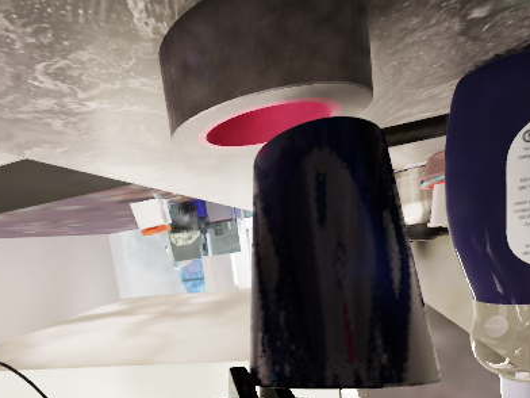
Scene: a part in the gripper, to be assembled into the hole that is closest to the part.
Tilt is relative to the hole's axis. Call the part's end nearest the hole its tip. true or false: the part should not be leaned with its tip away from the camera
true
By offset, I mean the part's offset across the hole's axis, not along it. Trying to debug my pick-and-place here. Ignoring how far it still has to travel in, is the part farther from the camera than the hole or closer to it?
Closer
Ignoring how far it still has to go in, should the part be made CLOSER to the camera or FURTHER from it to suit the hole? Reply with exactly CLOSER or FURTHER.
FURTHER
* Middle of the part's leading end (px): [315, 155]
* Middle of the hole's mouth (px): [266, 127]
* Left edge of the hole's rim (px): [207, 141]
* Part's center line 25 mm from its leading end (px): [320, 204]
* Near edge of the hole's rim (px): [260, 108]
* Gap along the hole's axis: 21.9 mm
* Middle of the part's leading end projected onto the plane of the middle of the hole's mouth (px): [311, 106]
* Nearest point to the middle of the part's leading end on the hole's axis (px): [271, 170]
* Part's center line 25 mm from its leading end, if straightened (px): [320, 207]
